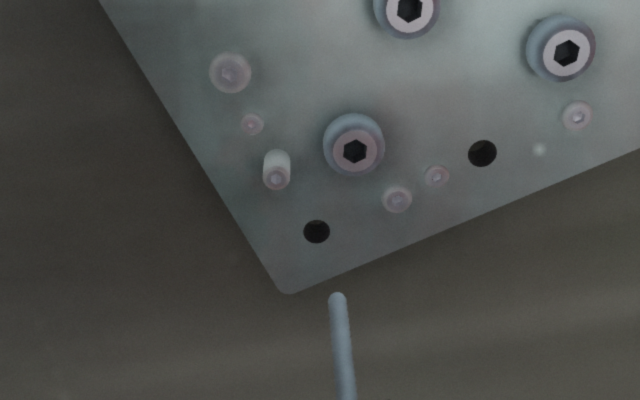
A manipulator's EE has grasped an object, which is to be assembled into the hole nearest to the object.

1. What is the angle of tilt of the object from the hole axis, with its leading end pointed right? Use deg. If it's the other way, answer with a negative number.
0
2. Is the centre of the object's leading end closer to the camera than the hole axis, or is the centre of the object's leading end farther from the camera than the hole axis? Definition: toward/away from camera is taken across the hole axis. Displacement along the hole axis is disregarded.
closer
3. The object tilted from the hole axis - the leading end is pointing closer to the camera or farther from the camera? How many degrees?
closer, 1 degree
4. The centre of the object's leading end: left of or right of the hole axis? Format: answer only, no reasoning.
right
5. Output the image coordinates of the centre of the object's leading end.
[336, 298]
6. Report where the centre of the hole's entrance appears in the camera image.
[316, 231]
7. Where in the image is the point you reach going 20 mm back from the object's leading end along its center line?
[344, 372]
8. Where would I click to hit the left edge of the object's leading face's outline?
[327, 299]
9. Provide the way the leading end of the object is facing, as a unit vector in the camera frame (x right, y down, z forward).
[-0.04, -0.46, 0.89]
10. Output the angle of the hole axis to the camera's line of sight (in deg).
29 degrees
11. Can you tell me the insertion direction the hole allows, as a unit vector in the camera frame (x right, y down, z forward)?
[-0.03, -0.44, 0.90]
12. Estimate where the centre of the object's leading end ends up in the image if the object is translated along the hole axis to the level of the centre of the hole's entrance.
[329, 221]
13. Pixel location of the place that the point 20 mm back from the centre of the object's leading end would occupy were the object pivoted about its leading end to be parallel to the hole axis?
[343, 370]
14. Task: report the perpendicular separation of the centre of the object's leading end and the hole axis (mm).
4 mm
